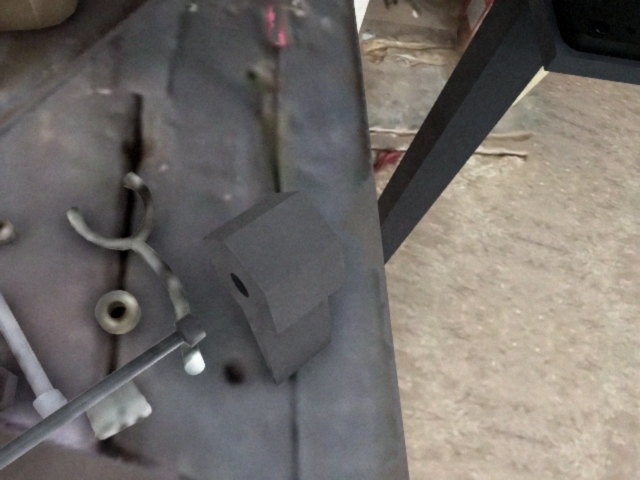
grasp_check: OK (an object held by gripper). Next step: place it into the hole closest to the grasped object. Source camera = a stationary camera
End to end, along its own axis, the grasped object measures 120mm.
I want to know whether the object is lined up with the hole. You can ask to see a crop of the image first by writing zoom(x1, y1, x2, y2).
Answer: zoom(100, 220, 310, 430)
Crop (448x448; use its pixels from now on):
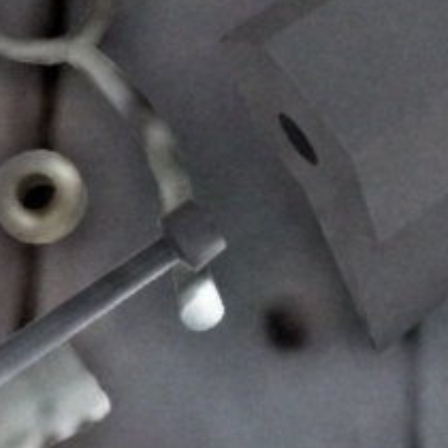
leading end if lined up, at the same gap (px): (191, 213)
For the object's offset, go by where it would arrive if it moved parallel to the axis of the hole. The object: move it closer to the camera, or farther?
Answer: Farther
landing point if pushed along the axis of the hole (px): (318, 143)
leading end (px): (207, 221)
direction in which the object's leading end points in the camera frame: [0.74, -0.52, 0.44]
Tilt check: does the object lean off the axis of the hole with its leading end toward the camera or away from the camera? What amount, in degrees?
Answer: away, 2 deg
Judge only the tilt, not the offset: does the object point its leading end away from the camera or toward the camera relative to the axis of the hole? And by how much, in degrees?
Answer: away, 2 deg
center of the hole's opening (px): (297, 138)
